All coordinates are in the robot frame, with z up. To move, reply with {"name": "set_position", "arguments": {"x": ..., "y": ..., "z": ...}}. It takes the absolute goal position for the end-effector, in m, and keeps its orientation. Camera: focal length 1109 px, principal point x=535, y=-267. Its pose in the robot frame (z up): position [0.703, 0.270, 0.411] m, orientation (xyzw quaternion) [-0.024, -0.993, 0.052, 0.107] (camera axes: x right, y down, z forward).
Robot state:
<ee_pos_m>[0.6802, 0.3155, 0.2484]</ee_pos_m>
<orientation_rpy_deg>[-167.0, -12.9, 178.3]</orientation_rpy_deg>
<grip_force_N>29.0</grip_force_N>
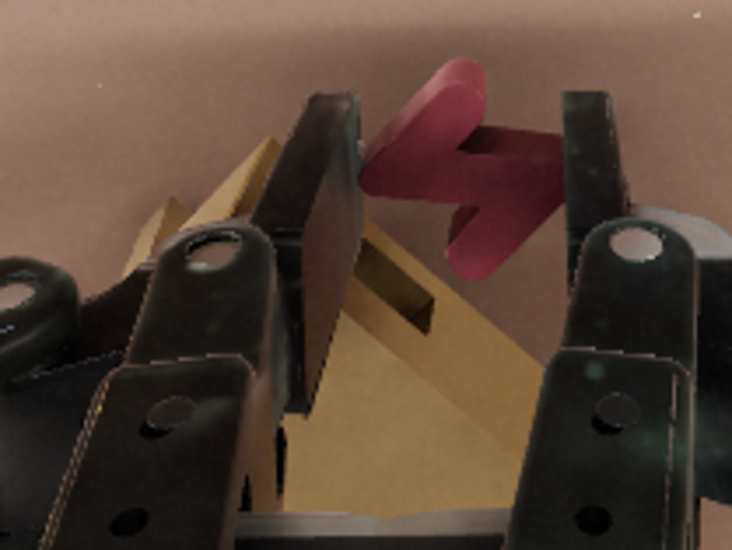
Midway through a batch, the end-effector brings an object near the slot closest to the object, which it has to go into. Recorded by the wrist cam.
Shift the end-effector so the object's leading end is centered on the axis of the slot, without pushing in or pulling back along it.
{"name": "set_position", "arguments": {"x": 0.6758, "y": 0.3153, "z": 0.2399}}
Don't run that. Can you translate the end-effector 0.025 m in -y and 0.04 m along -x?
{"name": "set_position", "arguments": {"x": 0.6402, "y": 0.2905, "z": 0.2484}}
